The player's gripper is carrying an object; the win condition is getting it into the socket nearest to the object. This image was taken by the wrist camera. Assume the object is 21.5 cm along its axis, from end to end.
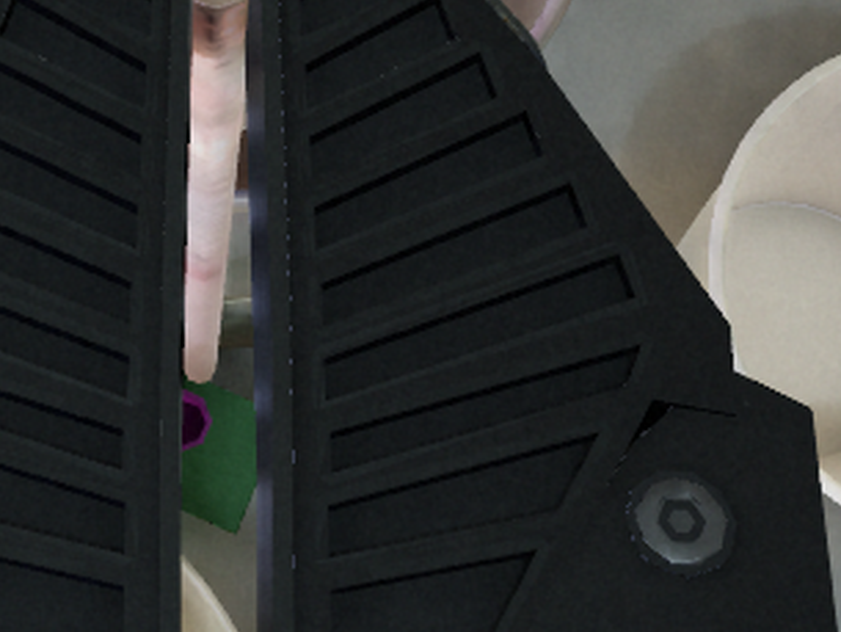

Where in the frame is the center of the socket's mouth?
(181, 420)
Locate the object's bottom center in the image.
(199, 367)
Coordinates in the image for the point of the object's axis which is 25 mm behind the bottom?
(200, 348)
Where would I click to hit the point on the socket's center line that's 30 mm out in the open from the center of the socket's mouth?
(178, 413)
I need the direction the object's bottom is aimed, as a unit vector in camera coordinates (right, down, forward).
[0.04, 0.31, 0.95]
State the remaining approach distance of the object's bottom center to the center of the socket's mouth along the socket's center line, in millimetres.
Hard to tell when looking along the axis: about 0 to 18 mm. A look from the side would settle it.
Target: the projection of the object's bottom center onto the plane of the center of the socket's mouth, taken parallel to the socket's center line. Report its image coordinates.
(199, 370)
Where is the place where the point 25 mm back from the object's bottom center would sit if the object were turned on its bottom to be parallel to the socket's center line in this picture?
(199, 358)
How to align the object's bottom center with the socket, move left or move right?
Left
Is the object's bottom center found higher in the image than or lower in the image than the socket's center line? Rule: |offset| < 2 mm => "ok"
Higher
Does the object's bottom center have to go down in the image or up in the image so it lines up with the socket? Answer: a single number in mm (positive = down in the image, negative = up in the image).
8.9
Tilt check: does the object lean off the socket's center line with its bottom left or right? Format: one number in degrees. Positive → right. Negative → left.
-1
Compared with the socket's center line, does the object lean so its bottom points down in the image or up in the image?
Down
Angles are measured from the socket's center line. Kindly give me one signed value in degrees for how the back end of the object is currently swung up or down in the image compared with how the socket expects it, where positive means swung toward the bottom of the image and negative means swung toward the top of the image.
-4°
